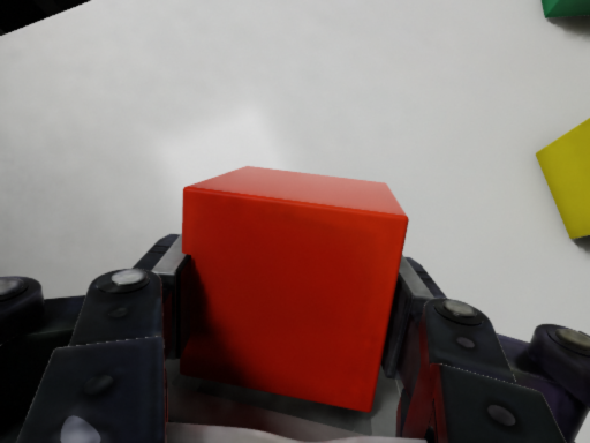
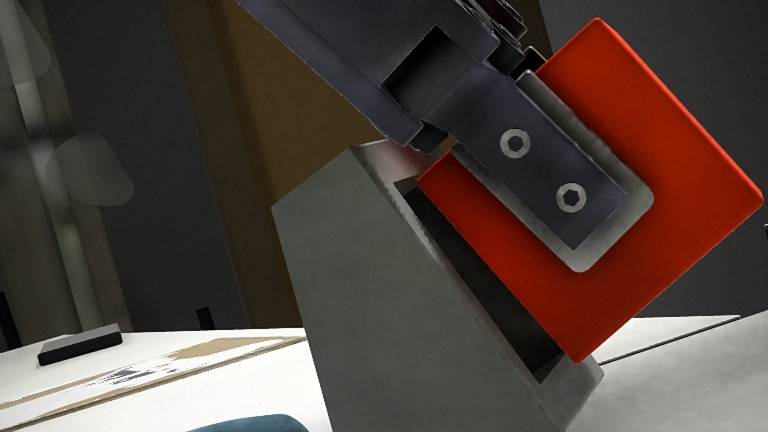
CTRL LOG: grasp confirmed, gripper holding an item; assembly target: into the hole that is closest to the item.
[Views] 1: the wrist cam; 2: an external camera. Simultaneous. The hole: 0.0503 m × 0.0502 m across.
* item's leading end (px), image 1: (288, 339)
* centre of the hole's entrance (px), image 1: (284, 355)
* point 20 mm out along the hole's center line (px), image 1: (296, 295)
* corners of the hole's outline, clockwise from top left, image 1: (231, 306), (361, 335), (372, 436), (170, 384)
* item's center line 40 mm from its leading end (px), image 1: (302, 216)
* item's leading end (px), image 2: (510, 265)
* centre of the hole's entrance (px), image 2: (488, 268)
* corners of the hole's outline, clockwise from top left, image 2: (392, 182), (442, 165), (573, 344), (539, 385)
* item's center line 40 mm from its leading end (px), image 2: (651, 139)
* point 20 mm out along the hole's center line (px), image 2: (562, 213)
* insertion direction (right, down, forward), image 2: [-0.77, 0.58, 0.24]
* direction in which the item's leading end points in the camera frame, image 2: [-0.73, 0.66, 0.17]
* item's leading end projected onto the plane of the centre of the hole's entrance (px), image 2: (494, 276)
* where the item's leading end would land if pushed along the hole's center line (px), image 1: (286, 351)

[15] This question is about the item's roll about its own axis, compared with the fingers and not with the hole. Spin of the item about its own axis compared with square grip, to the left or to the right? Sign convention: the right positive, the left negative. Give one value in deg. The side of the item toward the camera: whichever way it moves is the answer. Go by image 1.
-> -10

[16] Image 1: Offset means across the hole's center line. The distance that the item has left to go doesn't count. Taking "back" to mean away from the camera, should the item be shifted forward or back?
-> forward

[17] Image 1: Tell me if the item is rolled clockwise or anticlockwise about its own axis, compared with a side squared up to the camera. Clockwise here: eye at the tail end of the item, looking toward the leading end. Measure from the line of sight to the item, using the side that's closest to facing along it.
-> clockwise

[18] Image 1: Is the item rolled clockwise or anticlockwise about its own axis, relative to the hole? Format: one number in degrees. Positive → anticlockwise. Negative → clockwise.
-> -1

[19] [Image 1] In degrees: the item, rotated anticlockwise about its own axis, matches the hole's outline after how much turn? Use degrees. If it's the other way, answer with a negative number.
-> 1

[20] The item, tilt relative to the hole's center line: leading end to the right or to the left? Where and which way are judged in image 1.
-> right

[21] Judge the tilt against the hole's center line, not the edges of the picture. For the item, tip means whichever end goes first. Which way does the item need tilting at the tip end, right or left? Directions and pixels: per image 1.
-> Left

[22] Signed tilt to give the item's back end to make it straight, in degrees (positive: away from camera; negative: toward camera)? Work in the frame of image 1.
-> +5°

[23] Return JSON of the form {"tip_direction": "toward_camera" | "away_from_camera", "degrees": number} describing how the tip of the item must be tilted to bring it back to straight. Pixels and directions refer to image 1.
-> {"tip_direction": "toward_camera", "degrees": 5}

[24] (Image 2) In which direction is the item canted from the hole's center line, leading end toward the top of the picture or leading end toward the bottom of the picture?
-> down

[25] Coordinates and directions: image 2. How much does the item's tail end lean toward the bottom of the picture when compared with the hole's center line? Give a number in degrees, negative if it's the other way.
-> -5

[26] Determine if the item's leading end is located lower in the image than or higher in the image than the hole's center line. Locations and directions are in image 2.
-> lower

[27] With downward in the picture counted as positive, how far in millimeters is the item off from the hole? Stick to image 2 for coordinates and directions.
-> +2.2 mm

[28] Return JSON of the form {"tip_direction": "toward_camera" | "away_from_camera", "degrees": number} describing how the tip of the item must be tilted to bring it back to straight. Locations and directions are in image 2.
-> {"tip_direction": "away_from_camera", "degrees": 4}

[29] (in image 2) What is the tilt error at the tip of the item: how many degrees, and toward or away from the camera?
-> 4° toward the camera
